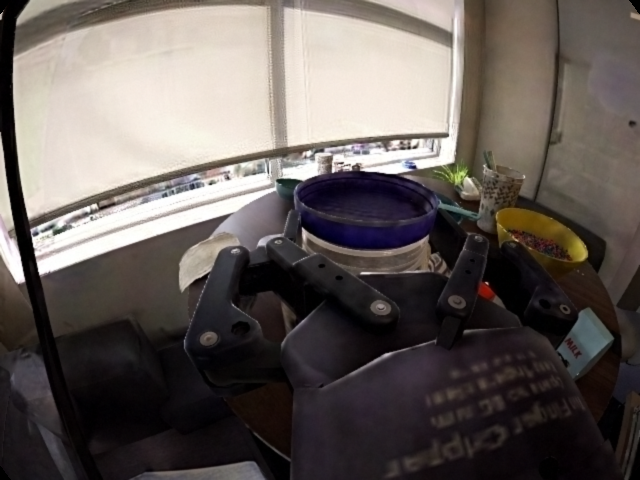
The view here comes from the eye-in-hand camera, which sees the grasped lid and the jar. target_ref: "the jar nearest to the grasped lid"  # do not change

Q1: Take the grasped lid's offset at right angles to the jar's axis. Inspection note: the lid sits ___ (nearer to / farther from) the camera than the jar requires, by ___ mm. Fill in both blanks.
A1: Nearer to, 5.3 mm

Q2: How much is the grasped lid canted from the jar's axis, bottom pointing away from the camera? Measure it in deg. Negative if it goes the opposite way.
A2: -1

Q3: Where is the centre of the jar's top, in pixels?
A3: [364, 216]

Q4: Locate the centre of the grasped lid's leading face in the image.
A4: [365, 213]

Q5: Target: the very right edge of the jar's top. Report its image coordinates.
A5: [429, 221]

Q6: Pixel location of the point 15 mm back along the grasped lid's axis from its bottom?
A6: [366, 192]

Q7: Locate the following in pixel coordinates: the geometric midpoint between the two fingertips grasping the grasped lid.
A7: [366, 214]

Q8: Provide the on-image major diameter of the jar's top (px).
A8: 131 px

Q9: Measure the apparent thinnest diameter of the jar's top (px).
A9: 60 px

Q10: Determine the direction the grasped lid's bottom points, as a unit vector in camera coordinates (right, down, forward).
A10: [0.01, 0.86, 0.50]

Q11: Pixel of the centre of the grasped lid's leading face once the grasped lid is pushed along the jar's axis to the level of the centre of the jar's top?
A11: [364, 219]

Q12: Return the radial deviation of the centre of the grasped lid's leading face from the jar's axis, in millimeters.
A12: 5.3 mm
